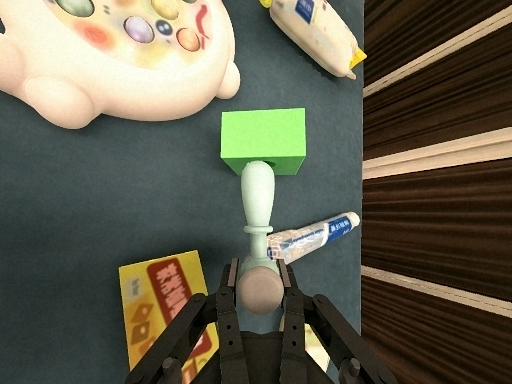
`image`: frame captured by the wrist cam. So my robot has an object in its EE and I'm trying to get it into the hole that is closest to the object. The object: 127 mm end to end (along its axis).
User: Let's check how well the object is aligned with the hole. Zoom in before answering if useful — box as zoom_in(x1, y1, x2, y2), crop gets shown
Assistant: zoom_in(130, 100, 330, 300)
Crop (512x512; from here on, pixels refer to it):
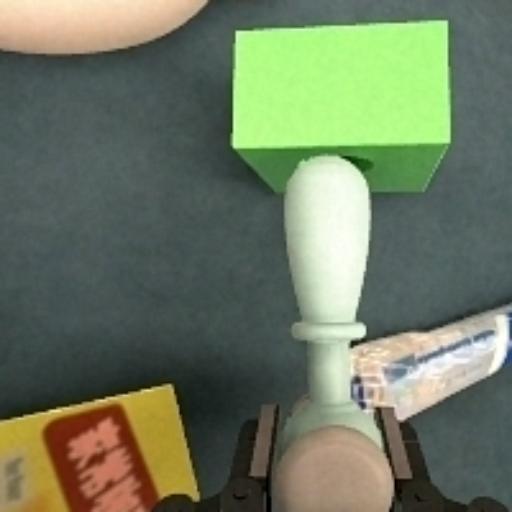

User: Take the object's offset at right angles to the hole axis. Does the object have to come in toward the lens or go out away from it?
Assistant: out

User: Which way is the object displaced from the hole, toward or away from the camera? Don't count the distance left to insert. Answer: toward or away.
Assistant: toward
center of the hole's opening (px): (335, 165)
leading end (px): (326, 156)
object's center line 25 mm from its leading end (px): (327, 220)
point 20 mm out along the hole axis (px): (335, 211)
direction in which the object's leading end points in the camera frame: [-0.01, -0.99, 0.14]
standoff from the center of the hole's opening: 2.2 mm
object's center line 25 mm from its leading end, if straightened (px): (326, 220)
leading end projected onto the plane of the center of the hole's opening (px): (326, 151)
